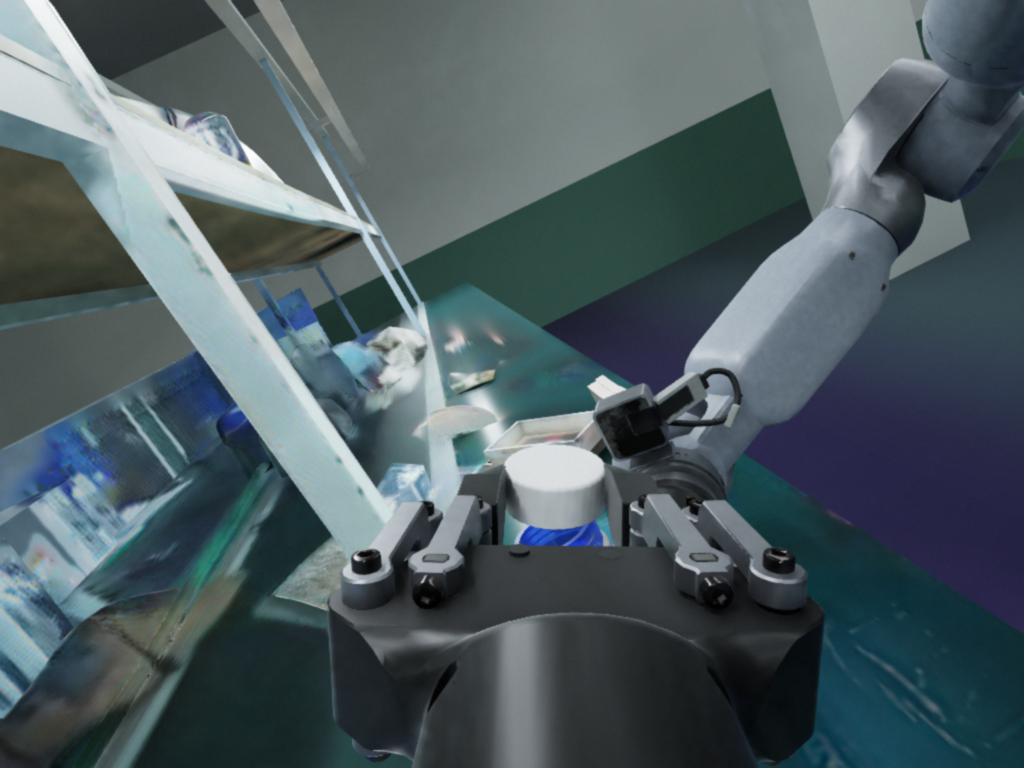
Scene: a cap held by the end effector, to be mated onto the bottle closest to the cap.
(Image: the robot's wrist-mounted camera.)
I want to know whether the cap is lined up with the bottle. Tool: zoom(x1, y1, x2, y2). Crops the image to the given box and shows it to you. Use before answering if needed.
zoom(460, 380, 670, 590)
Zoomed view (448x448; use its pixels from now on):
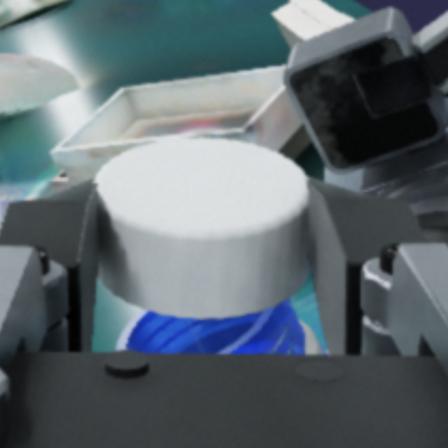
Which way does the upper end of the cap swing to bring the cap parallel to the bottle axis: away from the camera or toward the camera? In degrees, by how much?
away, 7°
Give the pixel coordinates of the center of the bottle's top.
(195, 320)
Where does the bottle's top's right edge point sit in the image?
(275, 280)
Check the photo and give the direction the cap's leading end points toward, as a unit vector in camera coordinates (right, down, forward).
[0.02, 0.95, 0.32]
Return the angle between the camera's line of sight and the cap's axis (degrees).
61°
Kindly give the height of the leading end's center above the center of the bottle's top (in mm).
8.1 mm
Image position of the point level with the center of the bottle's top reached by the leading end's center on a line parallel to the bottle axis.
(220, 300)
